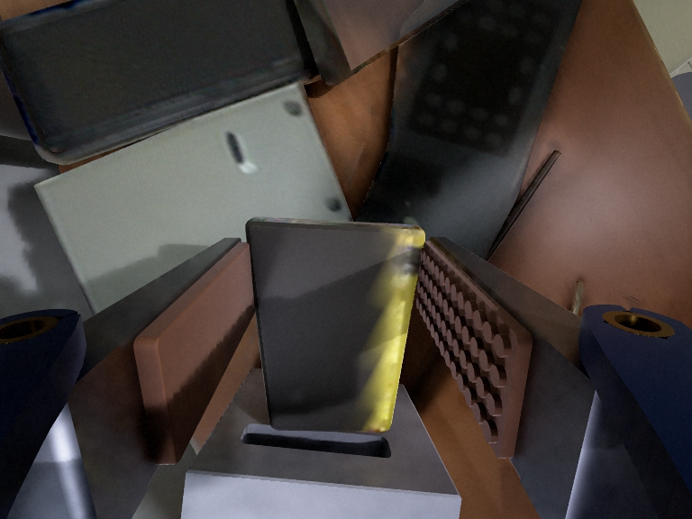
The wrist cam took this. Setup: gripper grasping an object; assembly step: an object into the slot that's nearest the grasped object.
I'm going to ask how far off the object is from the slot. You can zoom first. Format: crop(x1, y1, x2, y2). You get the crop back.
crop(200, 109, 610, 519)
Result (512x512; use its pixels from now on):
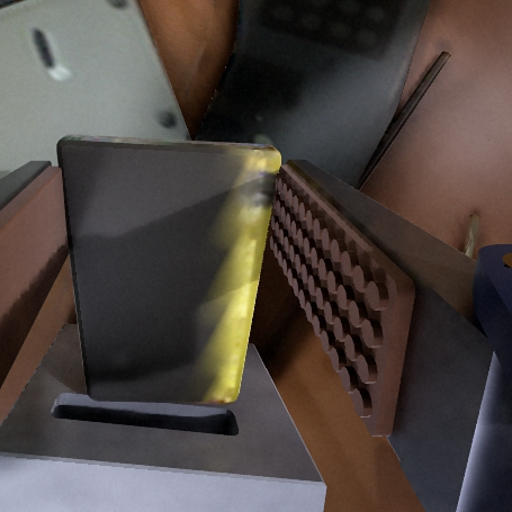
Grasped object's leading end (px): [162, 397]
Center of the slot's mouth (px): [146, 413]
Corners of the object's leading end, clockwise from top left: [92, 386], [233, 388], [236, 407], [88, 405]
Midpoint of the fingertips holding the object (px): [169, 206]
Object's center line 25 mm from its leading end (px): [165, 310]
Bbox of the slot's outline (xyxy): [47, 392, 241, 436]
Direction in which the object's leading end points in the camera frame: [-0.04, 0.96, 0.29]
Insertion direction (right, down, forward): [-0.13, 0.99, 0.04]
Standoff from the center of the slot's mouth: 3.2 mm
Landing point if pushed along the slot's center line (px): [161, 409]
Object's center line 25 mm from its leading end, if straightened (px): [175, 300]
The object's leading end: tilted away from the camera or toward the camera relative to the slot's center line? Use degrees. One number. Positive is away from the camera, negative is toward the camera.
15
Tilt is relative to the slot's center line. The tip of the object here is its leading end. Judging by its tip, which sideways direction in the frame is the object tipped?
Right
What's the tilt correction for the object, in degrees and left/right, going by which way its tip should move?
5° left
